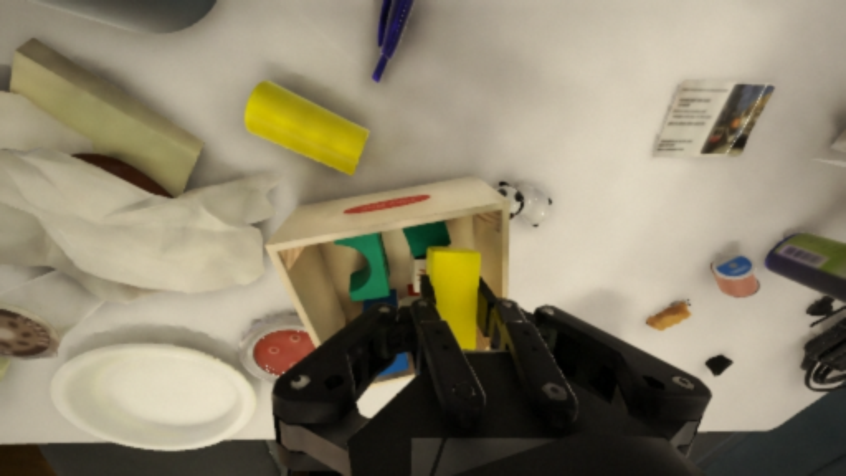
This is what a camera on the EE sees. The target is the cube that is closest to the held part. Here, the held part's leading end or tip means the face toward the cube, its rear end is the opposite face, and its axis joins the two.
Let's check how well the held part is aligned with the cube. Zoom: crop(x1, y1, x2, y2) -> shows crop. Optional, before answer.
crop(370, 210, 540, 380)
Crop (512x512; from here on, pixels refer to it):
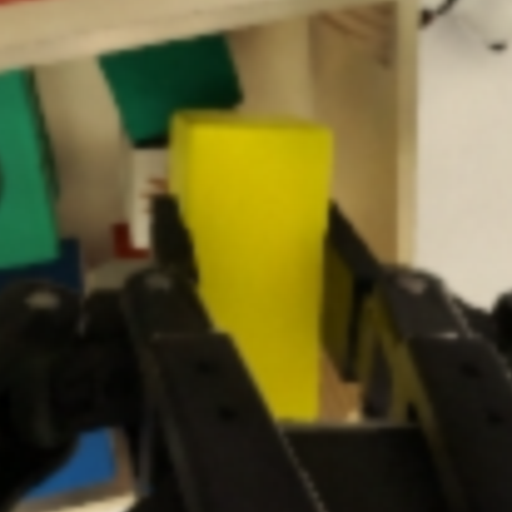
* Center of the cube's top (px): (192, 197)
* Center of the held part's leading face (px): (228, 237)
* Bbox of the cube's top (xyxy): [131, 140, 258, 251]
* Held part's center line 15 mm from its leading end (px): (239, 255)
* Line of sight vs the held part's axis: 17°
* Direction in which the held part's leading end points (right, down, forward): [-0.06, -0.06, 1.00]
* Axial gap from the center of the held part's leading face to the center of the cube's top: 14.3 mm
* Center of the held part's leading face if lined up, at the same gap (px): (204, 233)
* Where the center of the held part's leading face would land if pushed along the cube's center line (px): (215, 201)

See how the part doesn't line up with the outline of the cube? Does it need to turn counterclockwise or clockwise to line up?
counterclockwise

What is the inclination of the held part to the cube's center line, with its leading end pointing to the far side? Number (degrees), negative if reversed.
24

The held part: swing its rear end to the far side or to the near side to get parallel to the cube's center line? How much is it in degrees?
Far side, 24°
